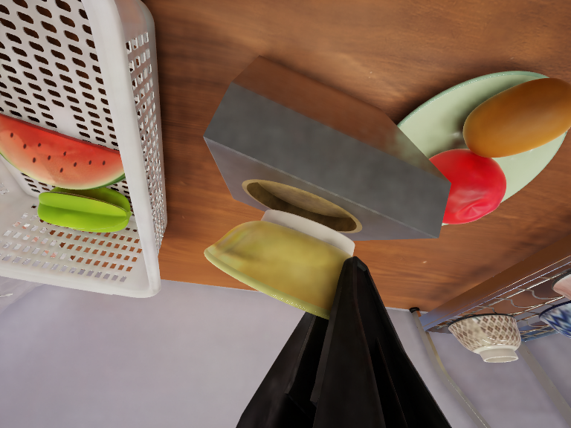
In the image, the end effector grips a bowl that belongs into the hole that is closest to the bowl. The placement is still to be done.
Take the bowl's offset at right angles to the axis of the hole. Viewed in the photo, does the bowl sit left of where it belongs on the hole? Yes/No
No

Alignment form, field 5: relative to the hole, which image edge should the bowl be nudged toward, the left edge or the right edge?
Left edge

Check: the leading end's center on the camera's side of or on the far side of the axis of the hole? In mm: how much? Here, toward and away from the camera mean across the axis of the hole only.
Hard to tell from this view: probably between 16.0 mm to the camera's side and 2.0 mm to the camera's side. A closer look or another angle would help.
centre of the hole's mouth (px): [299, 210]
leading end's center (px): [308, 228]
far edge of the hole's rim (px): [297, 220]
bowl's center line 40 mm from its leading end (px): [288, 281]
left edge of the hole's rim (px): [247, 191]
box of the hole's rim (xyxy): [246, 182, 356, 231]
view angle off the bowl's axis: 81 degrees
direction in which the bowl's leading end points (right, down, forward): [0.37, -0.91, 0.18]
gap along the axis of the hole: 12.2 mm
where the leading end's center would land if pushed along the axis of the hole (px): [314, 213]
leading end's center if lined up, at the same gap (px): [293, 224]
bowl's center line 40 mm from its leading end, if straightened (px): [289, 281]
